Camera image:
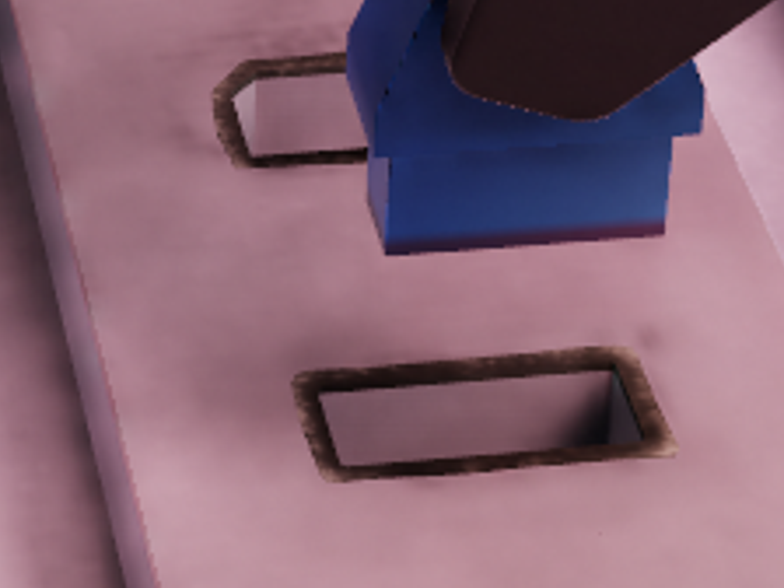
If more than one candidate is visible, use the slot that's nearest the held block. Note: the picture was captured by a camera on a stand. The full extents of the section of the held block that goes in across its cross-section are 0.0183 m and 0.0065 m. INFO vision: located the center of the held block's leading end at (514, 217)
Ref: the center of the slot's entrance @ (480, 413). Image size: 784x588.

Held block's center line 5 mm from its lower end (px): (518, 153)
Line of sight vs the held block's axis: 55°
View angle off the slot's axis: 52°
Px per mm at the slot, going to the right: 15.1
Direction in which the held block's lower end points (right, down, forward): [0.00, 0.86, 0.50]
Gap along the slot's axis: 17.4 mm
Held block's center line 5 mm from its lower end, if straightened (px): (519, 153)
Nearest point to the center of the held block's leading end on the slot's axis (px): (494, 201)
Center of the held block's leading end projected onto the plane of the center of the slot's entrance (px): (499, 430)
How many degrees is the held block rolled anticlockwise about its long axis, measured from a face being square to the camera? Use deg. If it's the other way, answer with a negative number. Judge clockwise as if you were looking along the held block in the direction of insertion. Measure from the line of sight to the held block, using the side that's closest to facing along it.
15
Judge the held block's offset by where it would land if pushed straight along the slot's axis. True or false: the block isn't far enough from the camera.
True
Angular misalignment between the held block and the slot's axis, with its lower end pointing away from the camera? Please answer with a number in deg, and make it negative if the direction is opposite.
0
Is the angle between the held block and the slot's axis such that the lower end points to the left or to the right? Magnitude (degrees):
0°
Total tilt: 0°
